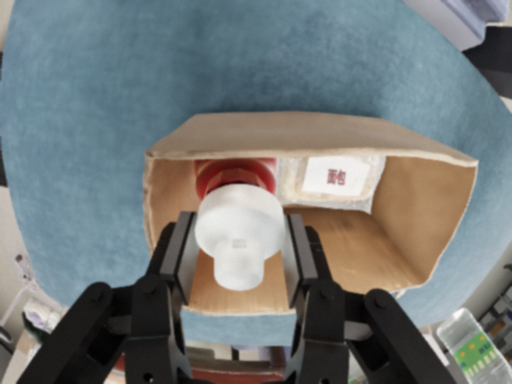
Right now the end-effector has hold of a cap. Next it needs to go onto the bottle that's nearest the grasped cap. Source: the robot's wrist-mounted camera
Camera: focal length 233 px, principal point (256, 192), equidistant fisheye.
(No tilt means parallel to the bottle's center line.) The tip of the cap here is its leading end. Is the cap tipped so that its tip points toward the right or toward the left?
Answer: Its tip points toward the right.
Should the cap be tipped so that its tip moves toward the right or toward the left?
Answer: Its tip should move toward the left.
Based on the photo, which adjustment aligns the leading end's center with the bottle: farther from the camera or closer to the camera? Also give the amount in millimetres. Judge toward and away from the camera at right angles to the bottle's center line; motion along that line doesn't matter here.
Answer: 0 mm
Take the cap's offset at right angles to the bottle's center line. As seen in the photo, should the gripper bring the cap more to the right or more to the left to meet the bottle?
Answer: It should bring it more to the left.
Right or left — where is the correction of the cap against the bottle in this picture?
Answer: Left
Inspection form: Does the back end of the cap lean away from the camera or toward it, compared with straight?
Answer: The back end leans 14° away from the camera.
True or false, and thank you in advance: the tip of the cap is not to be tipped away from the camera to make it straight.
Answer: False
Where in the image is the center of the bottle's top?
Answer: (236, 209)
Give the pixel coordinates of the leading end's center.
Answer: (240, 216)
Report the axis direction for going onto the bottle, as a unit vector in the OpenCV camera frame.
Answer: [-0.09, -0.45, 0.89]
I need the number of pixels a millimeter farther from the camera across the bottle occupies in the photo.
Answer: 1.7
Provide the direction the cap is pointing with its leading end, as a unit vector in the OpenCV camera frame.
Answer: [-0.02, -0.65, 0.76]
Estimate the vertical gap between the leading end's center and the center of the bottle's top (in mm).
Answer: 6 mm
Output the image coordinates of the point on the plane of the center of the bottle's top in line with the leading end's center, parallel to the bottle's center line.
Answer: (240, 209)
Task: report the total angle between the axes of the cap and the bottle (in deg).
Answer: 14°
